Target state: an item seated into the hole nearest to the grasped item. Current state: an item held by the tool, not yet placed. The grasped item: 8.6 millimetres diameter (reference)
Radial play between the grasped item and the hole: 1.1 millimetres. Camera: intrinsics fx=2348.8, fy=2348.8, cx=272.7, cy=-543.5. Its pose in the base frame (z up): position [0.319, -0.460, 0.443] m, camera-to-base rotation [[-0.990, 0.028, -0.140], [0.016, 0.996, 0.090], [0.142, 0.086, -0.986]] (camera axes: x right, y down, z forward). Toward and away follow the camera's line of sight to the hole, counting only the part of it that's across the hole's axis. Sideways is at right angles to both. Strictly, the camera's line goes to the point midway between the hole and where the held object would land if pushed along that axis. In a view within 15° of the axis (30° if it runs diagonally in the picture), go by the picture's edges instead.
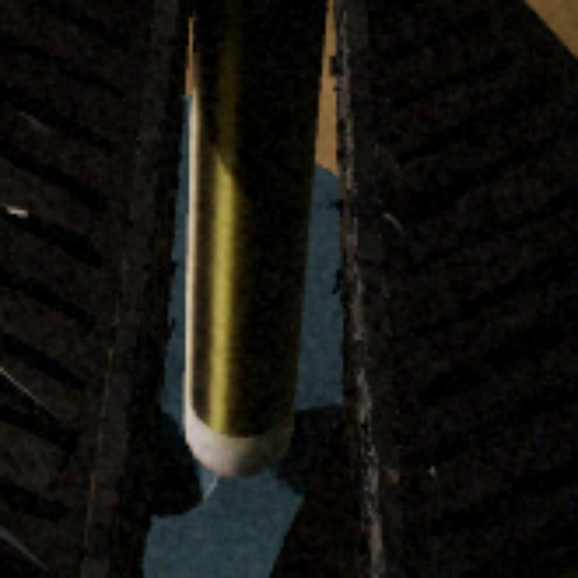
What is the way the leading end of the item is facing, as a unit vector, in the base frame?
[-0.03, 0.82, -0.57]
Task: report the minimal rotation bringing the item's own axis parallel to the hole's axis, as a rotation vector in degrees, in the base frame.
[0, -8, -12]
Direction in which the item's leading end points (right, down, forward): [-0.04, 0.77, 0.64]
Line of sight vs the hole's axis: 32 deg
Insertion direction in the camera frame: [-0.28, 0.76, 0.58]
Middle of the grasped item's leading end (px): [238, 430]
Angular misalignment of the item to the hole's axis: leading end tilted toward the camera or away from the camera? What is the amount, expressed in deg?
Away, 8 deg
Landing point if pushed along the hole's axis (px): [221, 461]
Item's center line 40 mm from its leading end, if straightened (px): [396, 129]
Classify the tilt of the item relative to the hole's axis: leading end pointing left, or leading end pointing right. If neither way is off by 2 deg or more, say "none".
Right
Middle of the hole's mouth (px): [156, 450]
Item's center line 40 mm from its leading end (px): [253, 133]
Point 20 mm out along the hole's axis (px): [223, 313]
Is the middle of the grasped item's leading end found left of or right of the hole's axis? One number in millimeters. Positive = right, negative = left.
5.0
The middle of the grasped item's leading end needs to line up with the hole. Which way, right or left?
Left
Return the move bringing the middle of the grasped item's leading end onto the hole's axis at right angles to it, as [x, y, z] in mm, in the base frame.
[5.3, -1.4, 0.0]
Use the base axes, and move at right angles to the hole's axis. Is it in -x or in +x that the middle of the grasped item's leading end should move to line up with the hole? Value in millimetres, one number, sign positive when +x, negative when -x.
5.3
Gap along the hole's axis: 4.9 mm
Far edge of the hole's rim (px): [184, 396]
